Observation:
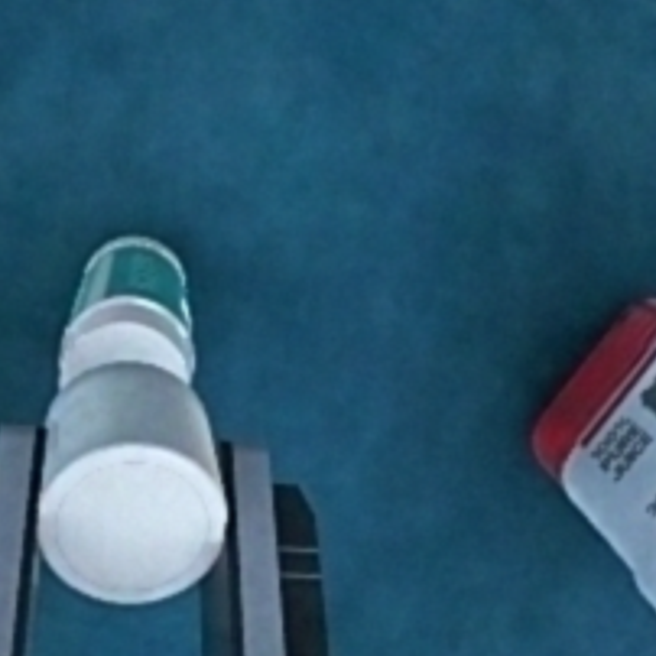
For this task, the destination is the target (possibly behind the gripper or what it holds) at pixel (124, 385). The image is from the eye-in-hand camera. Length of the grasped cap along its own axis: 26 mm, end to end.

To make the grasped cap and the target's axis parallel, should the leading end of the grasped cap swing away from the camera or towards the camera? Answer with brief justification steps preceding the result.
Leading end at [126, 435]
20 mm back along its center line: [130, 505]
If it were straight, that would be at [121, 487]
The difference has a component of 18.1 px away from the camera
At about 6.81 px/mm, that's 18.1 / 6.81 = 2.7 mm
Its rear end leans asin(2.7 / 20) = 8° that way, so its leading end points towards the camera
Answer: away
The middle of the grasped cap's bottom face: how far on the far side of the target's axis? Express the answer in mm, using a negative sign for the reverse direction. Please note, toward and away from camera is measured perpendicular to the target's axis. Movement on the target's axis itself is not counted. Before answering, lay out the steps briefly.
Leading end at [126, 435], target at [124, 385]
Gap along the axis ≈ 17.7 mm
Pushed straight on, it lands at [129, 399]
Its miss has a component of 13.4 px away from the camera
Scale that way ≈ 5.64 px/mm
Offset = 13.4 / 5.64 = 2.4 mm
Answer: 2.4
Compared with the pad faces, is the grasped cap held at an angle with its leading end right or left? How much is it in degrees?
1 degree left
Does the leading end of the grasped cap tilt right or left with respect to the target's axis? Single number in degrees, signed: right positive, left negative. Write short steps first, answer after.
Leading end at [126, 435]
20 mm back along its center line: [130, 505]
If it were straight, that would be at [121, 487]
The difference has a component of 11.1 px right
At about 7.43 px/mm, that's 11.1 / 7.43 = 1.5 mm
Its rear end leans asin(1.5 / 20) = 4° that way, so its leading end points left
Answer: -4
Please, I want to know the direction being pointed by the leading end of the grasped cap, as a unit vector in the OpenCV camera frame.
[-0.04, -0.53, 0.84]
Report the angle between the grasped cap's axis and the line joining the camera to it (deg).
28
